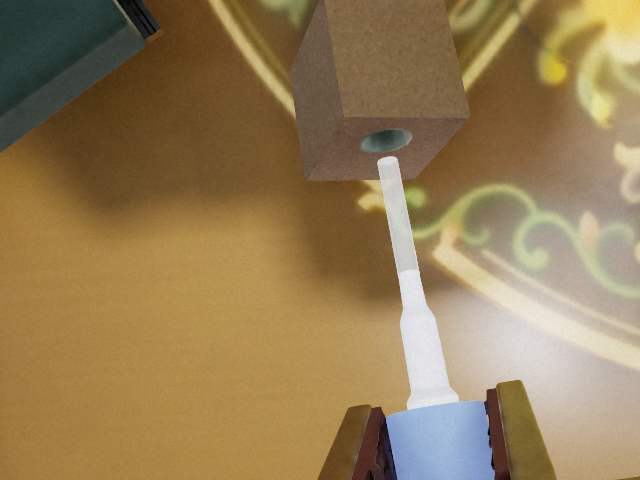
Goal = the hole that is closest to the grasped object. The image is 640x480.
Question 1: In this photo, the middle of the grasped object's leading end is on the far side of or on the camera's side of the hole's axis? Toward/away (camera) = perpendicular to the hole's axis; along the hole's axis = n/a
far side
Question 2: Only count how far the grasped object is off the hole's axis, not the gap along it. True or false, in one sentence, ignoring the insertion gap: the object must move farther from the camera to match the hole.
False, it must not move farther from the camera.
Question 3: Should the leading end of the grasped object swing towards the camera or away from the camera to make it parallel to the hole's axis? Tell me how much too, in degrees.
0°
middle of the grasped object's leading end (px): (387, 160)
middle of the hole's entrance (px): (385, 141)
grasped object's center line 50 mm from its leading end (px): (427, 375)
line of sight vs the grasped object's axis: 67°
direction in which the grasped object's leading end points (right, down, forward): [-0.14, -0.94, 0.31]
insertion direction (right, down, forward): [-0.14, -0.94, 0.32]
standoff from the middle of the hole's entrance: 2.9 mm
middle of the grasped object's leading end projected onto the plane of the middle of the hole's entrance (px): (385, 149)
